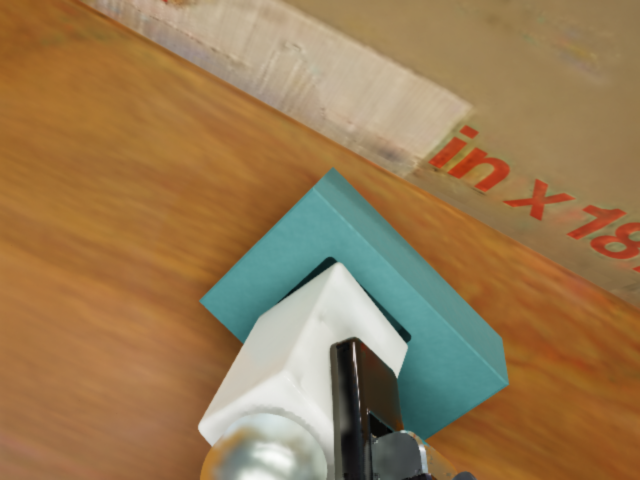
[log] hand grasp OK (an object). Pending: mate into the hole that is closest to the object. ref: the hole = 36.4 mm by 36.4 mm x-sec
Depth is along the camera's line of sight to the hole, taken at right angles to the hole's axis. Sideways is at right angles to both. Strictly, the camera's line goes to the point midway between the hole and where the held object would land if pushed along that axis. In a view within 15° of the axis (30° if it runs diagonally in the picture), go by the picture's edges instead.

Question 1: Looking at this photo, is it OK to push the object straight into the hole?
Not yet. Roll the object 6.6° anticlockwise, as seen from its tail end. Then guide it straight in.
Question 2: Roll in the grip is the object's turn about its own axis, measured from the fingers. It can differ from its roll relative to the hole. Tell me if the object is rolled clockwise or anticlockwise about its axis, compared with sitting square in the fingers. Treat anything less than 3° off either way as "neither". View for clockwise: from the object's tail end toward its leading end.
anticlockwise
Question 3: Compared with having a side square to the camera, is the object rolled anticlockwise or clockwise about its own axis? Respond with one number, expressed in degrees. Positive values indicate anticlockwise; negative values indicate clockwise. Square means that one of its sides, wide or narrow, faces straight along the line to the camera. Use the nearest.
-29.1
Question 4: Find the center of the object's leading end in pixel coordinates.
[332, 331]
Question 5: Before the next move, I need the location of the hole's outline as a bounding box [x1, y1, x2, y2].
[254, 254, 413, 399]
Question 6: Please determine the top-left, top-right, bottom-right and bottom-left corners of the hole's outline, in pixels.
[254, 323], [330, 254], [413, 337], [332, 399]
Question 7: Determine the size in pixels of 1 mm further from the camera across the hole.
2.7
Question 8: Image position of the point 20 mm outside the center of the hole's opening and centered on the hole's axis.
[317, 363]
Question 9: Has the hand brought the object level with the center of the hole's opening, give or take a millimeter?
yes
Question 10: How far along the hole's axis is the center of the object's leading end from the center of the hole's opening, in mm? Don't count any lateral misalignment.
0.6 mm
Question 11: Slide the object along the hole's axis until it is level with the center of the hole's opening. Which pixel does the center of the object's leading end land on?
[332, 330]
